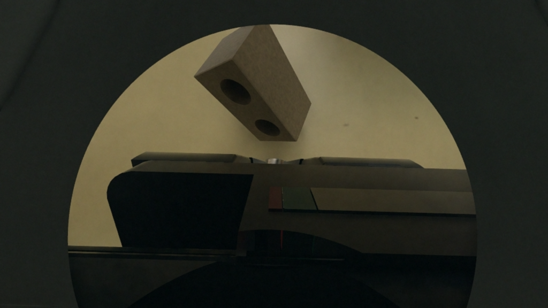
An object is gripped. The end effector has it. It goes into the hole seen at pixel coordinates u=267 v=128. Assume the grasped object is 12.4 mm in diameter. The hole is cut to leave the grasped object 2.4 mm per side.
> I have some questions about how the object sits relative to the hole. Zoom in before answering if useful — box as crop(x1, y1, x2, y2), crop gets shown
crop(230, 100, 330, 200)
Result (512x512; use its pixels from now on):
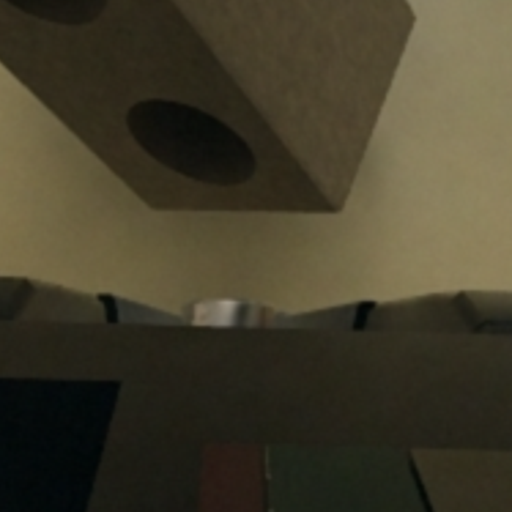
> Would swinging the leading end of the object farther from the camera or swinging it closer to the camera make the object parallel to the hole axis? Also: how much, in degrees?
farther, 10°
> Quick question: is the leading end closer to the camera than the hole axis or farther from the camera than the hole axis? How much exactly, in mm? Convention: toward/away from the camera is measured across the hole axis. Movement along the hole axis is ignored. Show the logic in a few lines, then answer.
Leading end at [229, 305], hole at [190, 144]
Gap along the axis ≈ 13.6 mm
Pushed straight in, it lands at [266, 216]
Its miss has a component of 34.0 px farther from the camera
Scale that way ≈ 3.56 px/mm
Offset = 34.0 / 3.56 = 9.6 mm
=> farther, 9.6 mm
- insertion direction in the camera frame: [0.37, -0.86, 0.36]
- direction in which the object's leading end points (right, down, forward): [0.02, -0.99, 0.16]
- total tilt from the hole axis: 24°
